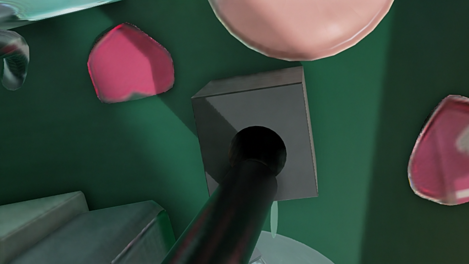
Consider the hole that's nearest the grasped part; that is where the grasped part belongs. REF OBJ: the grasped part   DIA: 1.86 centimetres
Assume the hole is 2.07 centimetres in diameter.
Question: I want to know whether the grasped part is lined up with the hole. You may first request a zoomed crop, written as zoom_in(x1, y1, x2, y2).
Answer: zoom_in(180, 54, 390, 264)
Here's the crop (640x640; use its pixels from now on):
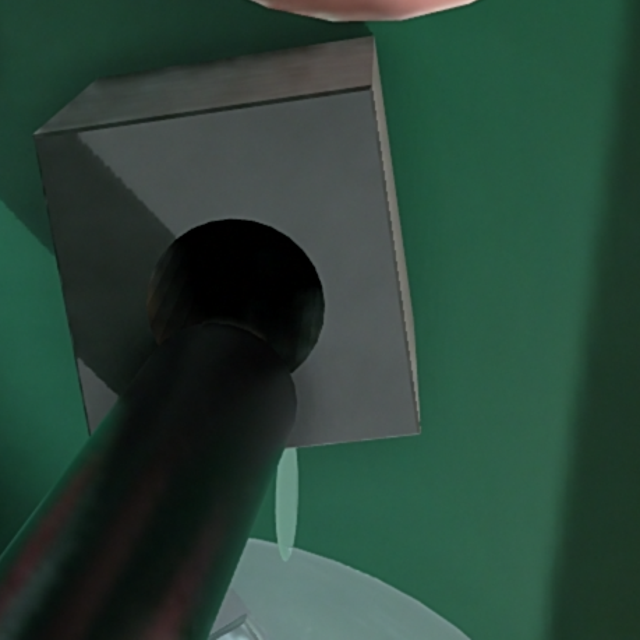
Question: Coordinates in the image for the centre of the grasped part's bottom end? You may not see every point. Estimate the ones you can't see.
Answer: (218, 397)
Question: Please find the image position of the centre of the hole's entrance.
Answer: (235, 305)
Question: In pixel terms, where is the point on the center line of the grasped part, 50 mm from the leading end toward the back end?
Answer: (115, 579)
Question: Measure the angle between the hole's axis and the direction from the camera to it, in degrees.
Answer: 17°
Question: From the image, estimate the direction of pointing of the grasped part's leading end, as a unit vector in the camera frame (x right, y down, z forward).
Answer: [0.21, -0.22, 0.95]
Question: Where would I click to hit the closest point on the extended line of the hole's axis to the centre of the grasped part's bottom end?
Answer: (233, 310)
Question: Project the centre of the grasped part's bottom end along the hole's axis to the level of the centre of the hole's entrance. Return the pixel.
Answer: (220, 392)
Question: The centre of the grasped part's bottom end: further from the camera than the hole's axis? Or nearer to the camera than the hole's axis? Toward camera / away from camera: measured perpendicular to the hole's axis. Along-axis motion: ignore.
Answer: Further
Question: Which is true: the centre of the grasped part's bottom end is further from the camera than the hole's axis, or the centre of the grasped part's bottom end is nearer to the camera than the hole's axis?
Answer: Further
